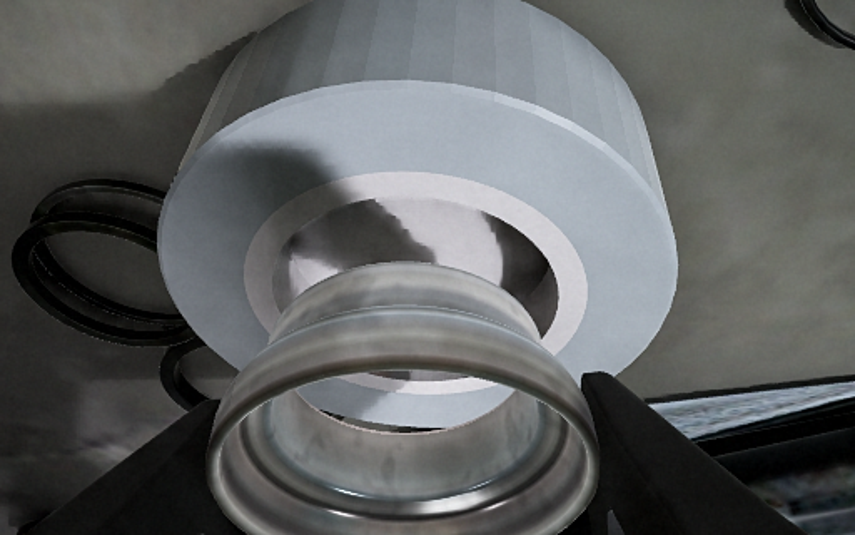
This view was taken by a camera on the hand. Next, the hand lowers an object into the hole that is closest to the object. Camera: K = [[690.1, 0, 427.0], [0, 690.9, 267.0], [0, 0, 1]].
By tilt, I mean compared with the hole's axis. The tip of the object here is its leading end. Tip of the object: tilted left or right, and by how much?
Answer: Left by 4°
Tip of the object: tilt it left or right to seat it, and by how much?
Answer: Right by 4°
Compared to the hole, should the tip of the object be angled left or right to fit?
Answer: Right.
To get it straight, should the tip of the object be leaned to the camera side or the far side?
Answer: Lean it 6° to the camera side.
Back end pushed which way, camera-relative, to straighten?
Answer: Away from the camera.
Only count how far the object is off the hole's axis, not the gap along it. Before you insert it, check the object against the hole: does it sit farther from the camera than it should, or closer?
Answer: Closer
